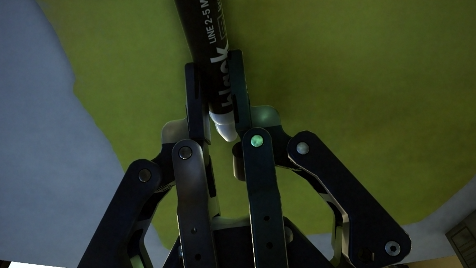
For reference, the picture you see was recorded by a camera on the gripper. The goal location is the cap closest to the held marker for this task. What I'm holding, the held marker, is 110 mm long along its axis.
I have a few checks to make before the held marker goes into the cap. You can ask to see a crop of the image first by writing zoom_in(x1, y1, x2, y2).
zoom_in(170, 80, 280, 190)
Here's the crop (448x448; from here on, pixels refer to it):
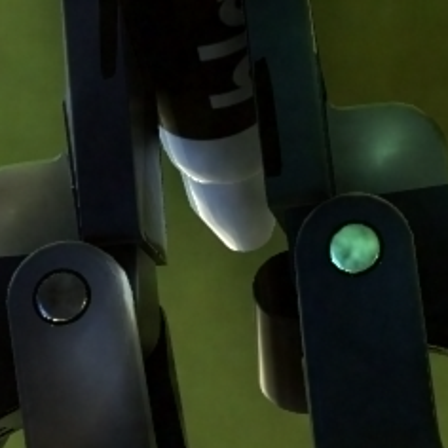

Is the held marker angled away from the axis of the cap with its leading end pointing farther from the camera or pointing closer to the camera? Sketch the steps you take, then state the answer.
Leading end at (246, 231)
30 mm back along its center line: (212, 86)
If it were straight, that would be at (219, 79)
The difference has a component of 6.2 px closer to the camera
At about 4.64 px/mm, that's 6.2 / 4.64 = 1.3 mm
Its tail end leans asin(1.3 / 30) = 2° that way, so its leading end points farther from the camera
=> Farther

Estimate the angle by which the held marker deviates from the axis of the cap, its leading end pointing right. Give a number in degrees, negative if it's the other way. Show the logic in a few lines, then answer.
Leading end at (246, 231)
30 mm back along its center line: (212, 86)
If it were straight, that would be at (219, 79)
The difference has a component of 8.1 px left
At about 7.46 px/mm, that's 8.1 / 7.46 = 1.1 mm
Its tail end leans asin(1.1 / 30) = 2° that way, so its leading end points right
=> 2

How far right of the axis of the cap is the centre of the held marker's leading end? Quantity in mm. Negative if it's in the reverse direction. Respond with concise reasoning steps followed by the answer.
Leading end at (246, 231), cap at (298, 283)
Gap along the axis ≈ 11.5 mm
Pushed straight in, it lands at (255, 279)
Its miss has a component of 42.0 px left
Scale that way ≈ 6.19 px/mm
Offset = 42.0 / 6.19 = 6.8 mm
=> -6.8

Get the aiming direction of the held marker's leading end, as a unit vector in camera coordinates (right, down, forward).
[0.13, 0.65, 0.75]
